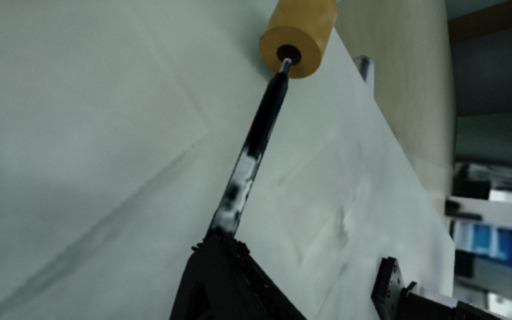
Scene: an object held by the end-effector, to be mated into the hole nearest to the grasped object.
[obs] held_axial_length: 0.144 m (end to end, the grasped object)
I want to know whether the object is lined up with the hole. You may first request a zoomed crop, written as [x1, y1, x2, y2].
[240, 0, 340, 100]
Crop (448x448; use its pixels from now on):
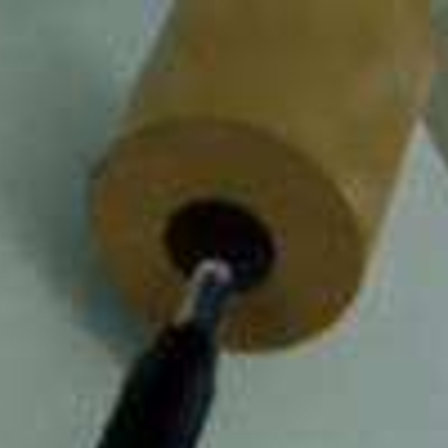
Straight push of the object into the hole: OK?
Yes. It's lined up and straight, so slide it straight in.
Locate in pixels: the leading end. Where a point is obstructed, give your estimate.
x=213, y=275
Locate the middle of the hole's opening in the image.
x=219, y=249
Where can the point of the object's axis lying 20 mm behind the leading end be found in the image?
x=163, y=407
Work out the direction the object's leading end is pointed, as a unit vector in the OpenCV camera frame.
[0.33, -0.89, 0.32]
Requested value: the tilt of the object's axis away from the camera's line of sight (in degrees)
46°
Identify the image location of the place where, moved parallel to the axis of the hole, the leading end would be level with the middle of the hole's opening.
x=228, y=240
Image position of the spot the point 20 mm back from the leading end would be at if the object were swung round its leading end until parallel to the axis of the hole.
x=160, y=407
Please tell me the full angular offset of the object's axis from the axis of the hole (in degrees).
1°
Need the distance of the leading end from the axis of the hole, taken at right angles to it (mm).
2 mm
